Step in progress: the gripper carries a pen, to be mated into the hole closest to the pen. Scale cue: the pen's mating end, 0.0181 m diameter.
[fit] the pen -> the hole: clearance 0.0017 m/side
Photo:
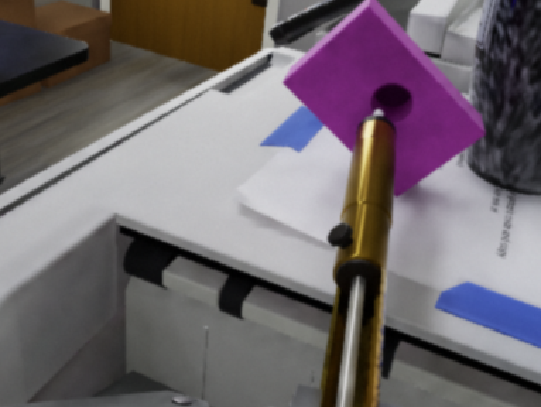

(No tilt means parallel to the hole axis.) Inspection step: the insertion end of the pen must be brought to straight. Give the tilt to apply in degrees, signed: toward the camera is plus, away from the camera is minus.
-3°
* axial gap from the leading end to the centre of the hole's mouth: 0.4 mm
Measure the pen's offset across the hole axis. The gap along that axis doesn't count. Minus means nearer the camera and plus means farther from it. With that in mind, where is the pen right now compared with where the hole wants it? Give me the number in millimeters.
+6.1 mm
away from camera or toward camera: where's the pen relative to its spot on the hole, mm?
away from camera, 6.1 mm
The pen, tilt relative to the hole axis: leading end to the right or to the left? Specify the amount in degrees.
0°
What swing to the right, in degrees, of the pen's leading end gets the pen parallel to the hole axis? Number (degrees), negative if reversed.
0
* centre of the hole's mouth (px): (391, 103)
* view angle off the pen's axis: 27°
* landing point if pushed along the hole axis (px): (378, 113)
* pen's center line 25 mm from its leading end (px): (375, 137)
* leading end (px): (378, 113)
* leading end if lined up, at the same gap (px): (391, 103)
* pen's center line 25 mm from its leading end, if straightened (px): (376, 134)
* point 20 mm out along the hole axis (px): (390, 119)
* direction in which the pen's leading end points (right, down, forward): [0.15, -0.45, 0.88]
